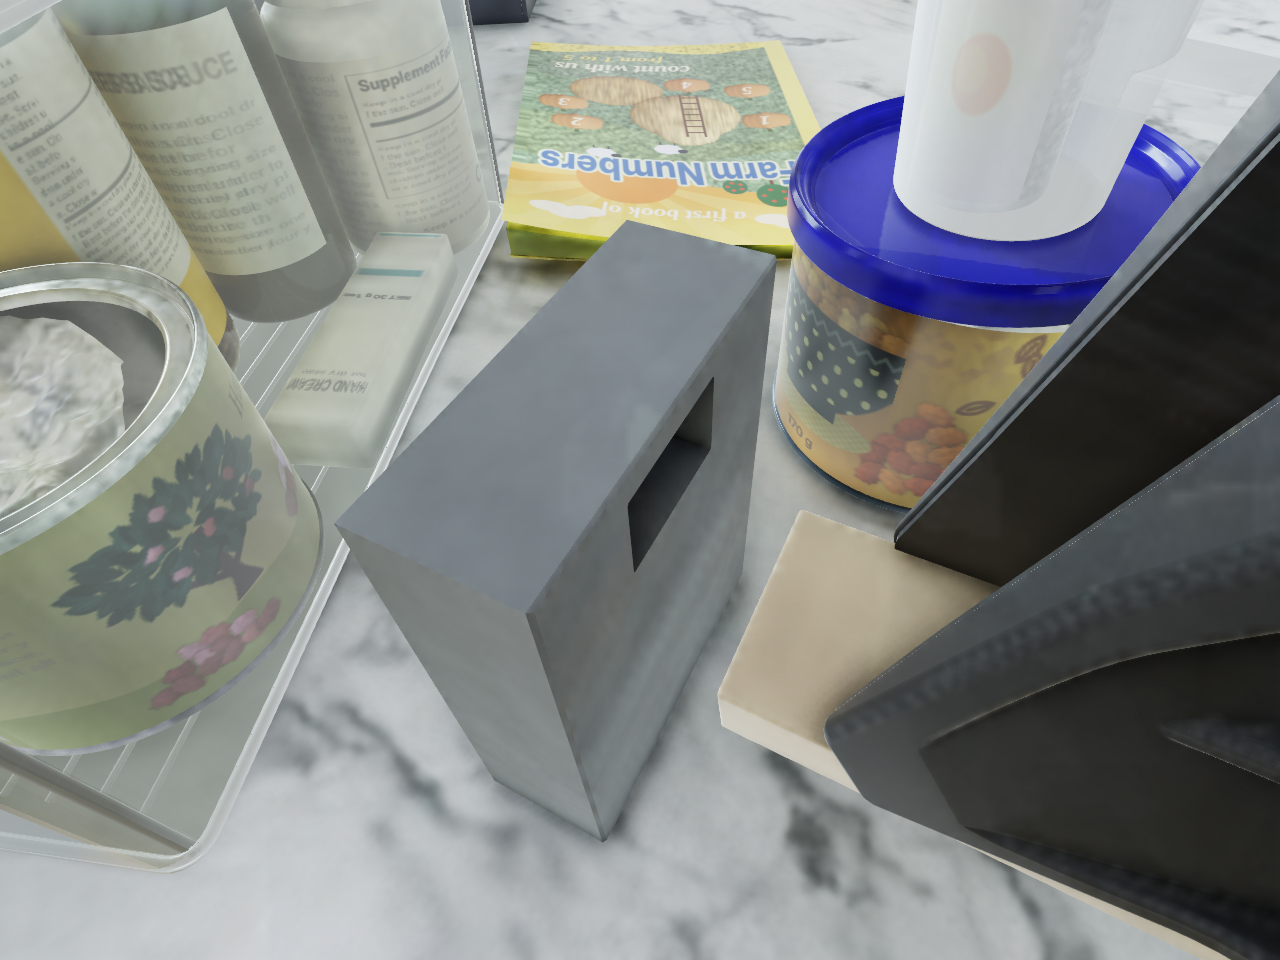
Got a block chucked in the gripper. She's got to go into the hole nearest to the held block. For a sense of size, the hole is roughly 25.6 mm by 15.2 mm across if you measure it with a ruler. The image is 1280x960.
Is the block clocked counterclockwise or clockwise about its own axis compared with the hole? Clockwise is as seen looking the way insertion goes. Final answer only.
counterclockwise

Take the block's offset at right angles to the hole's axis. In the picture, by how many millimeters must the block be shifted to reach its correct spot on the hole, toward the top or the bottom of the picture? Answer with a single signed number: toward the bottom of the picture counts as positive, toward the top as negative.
-13 mm

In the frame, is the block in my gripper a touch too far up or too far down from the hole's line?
down

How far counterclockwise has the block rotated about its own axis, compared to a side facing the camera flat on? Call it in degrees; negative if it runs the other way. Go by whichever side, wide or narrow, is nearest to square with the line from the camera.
-19

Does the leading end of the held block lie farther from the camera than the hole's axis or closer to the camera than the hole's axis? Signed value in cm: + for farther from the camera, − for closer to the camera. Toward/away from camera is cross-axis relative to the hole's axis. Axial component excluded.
-0.6

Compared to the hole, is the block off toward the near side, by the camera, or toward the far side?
Toward the near side, 6 mm.
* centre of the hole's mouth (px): (674, 473)
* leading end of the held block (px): (759, 617)
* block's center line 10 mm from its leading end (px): (839, 651)
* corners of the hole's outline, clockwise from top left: (714, 374), (711, 448), (634, 573), (627, 504)
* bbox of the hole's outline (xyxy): [627, 374, 714, 573]
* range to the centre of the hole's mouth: 10.0 cm
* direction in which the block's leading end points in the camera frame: [-0.88, -0.33, 0.33]

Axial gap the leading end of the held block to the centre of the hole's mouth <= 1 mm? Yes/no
no
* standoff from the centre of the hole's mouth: 1.8 cm
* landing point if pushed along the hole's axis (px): (626, 561)
